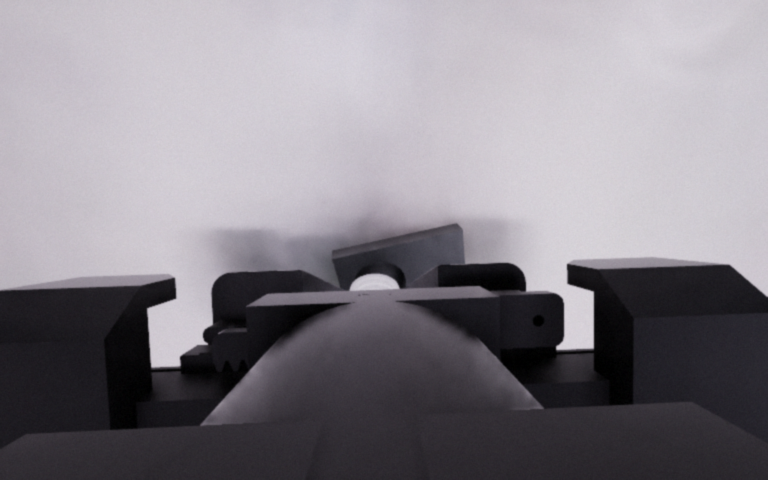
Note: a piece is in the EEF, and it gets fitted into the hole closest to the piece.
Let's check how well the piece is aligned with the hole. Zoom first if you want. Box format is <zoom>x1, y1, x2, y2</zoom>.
<zoom>310, 220, 430, 340</zoom>
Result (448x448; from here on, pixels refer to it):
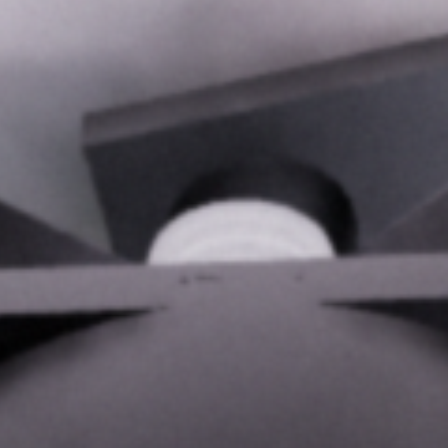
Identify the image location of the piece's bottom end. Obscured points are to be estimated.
[241, 261]
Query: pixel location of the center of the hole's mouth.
[260, 243]
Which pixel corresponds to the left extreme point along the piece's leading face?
[149, 270]
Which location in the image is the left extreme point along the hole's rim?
[162, 259]
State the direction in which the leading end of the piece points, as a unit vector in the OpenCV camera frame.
[-0.04, -0.63, 0.77]
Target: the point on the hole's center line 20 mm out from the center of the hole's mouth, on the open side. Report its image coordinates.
[274, 320]
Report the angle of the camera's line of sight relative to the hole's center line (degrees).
34
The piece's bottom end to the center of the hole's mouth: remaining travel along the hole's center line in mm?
5 mm
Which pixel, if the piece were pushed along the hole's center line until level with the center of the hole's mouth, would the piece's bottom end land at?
[239, 245]
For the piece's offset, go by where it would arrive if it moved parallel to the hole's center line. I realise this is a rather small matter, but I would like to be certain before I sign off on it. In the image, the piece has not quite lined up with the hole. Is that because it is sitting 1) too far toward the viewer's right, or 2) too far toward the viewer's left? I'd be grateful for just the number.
2
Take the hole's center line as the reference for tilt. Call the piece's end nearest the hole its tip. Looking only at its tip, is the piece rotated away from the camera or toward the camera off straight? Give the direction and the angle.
Toward the camera, 14°
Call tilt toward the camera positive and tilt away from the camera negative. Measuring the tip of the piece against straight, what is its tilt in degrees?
+14°
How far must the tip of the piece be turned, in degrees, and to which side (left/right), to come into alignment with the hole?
6 degrees, left
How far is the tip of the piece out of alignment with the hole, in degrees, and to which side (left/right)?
6 degrees, right
